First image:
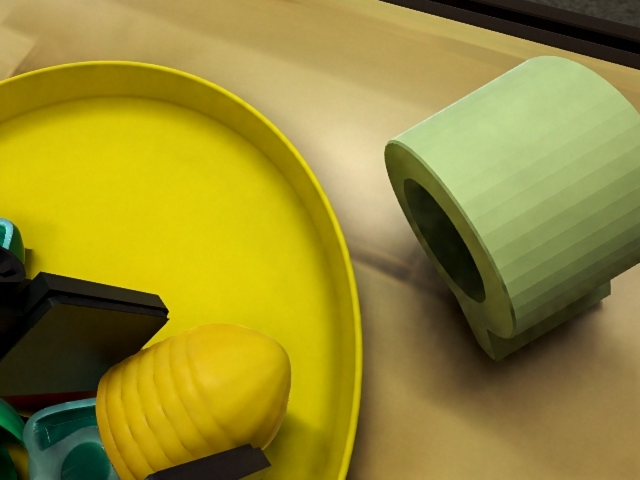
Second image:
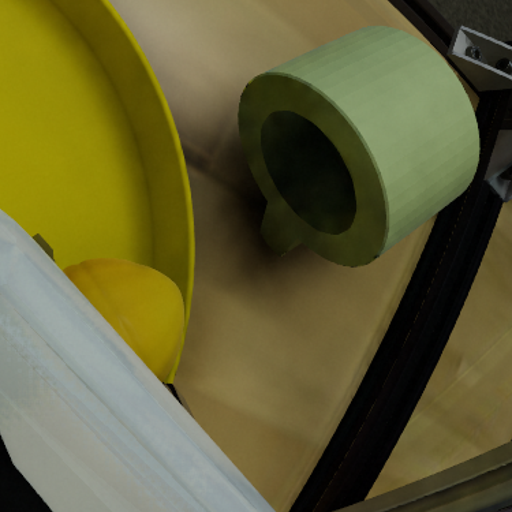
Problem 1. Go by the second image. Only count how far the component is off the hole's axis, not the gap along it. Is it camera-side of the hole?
Yes.
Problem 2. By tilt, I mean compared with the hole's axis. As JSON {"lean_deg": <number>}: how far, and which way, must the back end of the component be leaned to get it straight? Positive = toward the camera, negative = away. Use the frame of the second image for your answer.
{"lean_deg": 4}
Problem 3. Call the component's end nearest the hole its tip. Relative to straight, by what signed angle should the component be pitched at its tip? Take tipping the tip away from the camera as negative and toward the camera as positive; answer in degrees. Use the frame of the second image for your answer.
-4°
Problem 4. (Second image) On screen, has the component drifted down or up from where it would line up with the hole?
Down
